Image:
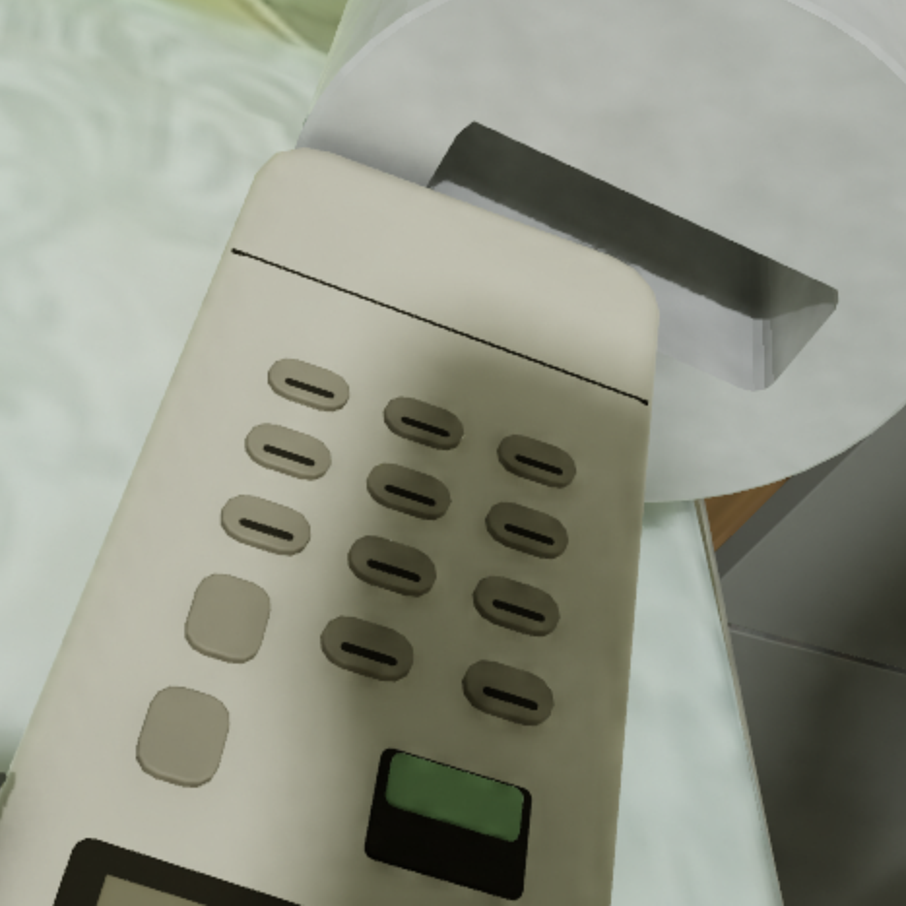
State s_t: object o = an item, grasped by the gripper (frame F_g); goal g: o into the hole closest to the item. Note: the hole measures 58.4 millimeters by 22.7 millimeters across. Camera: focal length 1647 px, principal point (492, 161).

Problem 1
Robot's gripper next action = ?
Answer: Turn the item 6 degrees clockwise, as seen from its rear end. Move the item 23.8 mm to the right. Then slide it straight in.
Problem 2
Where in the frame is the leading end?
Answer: (449, 249)
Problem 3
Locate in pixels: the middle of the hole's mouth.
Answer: (621, 264)
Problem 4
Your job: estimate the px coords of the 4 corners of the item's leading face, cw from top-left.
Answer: (300, 134), (642, 259), (588, 356), (262, 240)
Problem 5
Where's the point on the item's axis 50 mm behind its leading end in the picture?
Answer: (384, 525)
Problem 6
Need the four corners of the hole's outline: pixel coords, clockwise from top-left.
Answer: (467, 117), (848, 294), (761, 397), (397, 234)
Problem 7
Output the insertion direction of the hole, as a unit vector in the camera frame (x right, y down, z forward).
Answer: [0.11, -0.58, 0.81]
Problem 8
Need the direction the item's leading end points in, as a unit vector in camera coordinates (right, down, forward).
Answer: [0.13, -0.58, 0.80]
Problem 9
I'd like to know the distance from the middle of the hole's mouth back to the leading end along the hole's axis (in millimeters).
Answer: 1.7 mm
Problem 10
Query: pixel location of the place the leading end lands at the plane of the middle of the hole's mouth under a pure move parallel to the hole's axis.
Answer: (451, 241)
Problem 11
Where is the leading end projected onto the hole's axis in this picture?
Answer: (621, 272)
